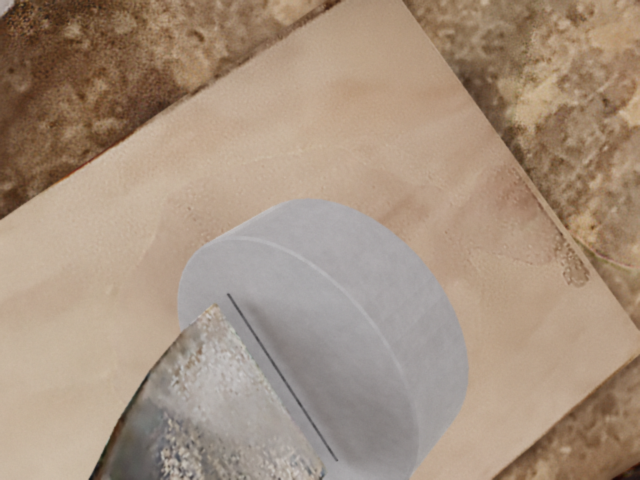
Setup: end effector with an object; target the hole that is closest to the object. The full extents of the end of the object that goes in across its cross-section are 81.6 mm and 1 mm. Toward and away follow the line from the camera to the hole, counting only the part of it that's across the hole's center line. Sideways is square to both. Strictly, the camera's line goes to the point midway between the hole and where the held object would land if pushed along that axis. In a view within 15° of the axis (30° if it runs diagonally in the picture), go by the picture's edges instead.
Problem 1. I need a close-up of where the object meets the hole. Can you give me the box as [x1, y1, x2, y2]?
[130, 150, 460, 480]
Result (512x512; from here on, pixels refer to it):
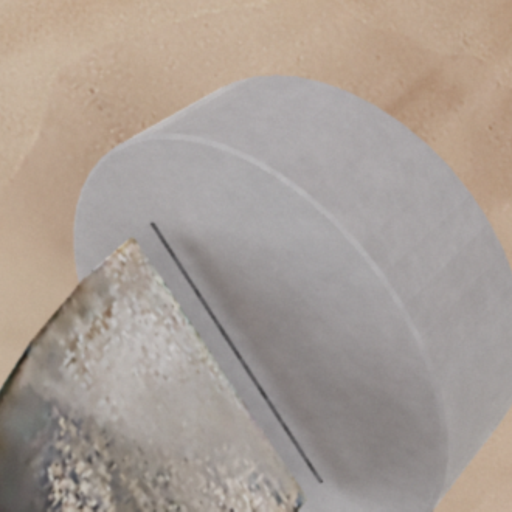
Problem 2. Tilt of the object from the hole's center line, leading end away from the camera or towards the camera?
away
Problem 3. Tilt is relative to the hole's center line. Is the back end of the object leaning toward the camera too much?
Yes
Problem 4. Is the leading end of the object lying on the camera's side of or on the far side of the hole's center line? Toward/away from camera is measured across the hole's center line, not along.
camera's side
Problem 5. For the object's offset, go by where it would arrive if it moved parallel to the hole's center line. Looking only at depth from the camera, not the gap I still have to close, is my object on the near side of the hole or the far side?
It's on the near side.
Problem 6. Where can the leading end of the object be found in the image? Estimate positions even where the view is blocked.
x=220, y=368
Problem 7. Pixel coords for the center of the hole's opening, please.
x=236, y=353
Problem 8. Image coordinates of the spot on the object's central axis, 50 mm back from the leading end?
x=106, y=486
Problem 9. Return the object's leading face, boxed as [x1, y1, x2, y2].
[131, 236, 307, 499]
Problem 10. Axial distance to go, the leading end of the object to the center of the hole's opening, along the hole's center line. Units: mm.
8.6 mm
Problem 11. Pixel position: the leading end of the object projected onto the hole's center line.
x=215, y=371
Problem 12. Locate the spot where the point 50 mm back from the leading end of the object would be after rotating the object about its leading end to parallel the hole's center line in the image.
x=72, y=494
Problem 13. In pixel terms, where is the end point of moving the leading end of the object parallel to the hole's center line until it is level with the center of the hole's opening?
x=241, y=350
